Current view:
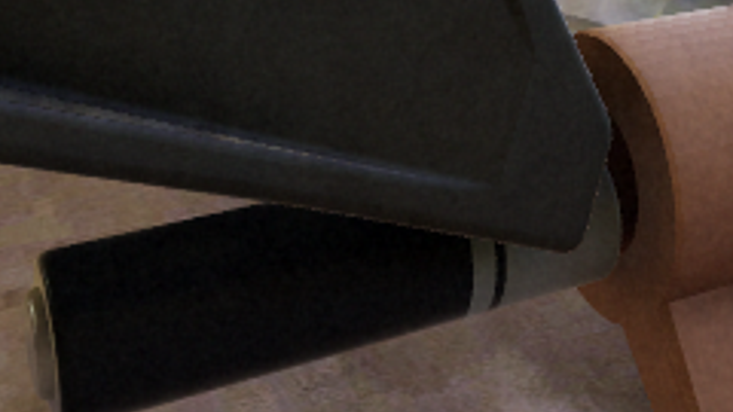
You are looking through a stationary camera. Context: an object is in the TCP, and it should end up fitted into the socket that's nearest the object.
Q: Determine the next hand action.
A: Shift the object 2 mm up in the image and 1 mm away from the camera. Then guide it straight in.
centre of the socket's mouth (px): [598, 178]
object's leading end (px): [598, 203]
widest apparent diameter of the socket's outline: 159 px
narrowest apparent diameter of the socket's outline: 70 px
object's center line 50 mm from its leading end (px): [40, 345]
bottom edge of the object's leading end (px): [614, 275]
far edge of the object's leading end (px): [568, 209]
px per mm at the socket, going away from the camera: 4.5
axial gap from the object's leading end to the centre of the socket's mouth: 1 mm
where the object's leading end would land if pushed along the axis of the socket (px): [608, 200]
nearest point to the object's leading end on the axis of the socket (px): [587, 180]
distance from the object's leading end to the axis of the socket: 3 mm
